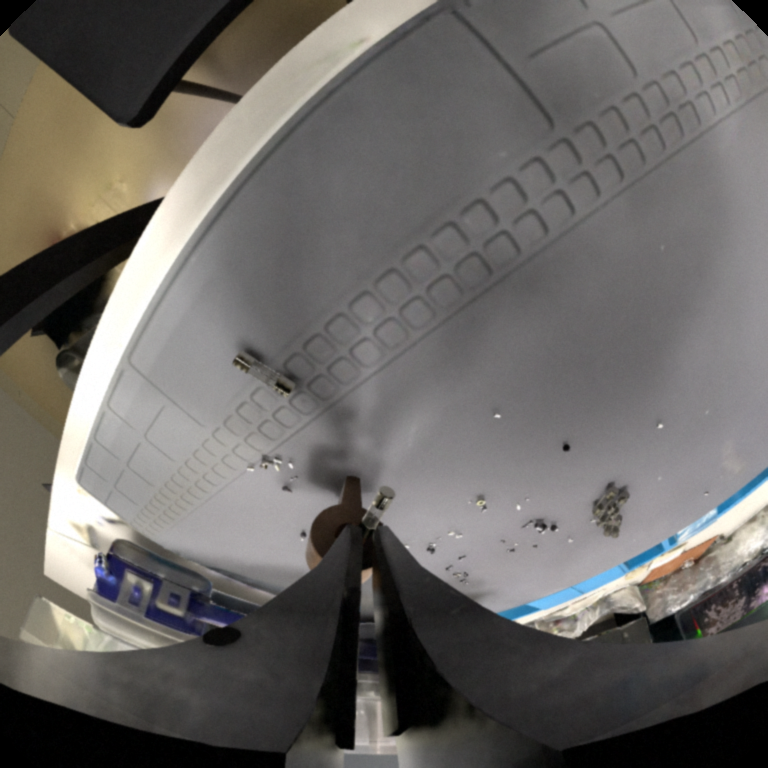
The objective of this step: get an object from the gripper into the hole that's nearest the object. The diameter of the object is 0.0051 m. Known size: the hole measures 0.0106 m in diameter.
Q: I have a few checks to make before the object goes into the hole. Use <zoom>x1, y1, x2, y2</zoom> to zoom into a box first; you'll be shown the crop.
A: <zoom>290, 470, 420, 600</zoom>
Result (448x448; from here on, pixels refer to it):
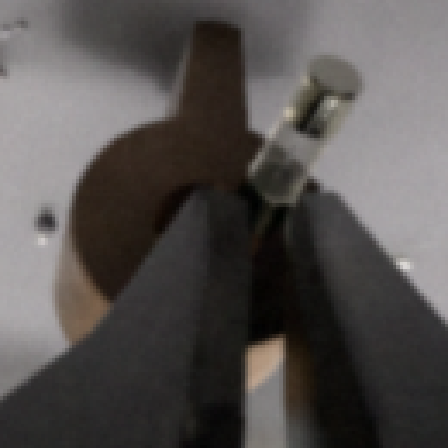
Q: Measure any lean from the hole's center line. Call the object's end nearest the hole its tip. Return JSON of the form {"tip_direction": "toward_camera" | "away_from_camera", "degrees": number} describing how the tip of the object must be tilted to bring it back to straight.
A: {"tip_direction": "away_from_camera", "degrees": 12}
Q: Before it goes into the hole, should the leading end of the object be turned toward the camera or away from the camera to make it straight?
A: away
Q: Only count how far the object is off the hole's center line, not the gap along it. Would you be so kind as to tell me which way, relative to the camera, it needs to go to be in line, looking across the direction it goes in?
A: Away from the camera
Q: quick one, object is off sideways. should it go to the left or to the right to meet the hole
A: to the left
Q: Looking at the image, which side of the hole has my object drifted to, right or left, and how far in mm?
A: Right, 3.5 mm
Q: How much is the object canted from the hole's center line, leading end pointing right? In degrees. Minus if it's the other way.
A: -3
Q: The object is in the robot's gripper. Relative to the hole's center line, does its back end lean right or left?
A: right
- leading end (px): [254, 215]
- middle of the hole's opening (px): [207, 227]
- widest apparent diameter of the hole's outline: 107 px
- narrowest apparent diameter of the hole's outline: 90 px
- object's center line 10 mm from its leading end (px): [294, 147]
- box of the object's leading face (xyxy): [228, 193, 280, 237]
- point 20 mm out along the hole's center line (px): [254, 125]
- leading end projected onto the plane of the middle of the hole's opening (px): [228, 266]
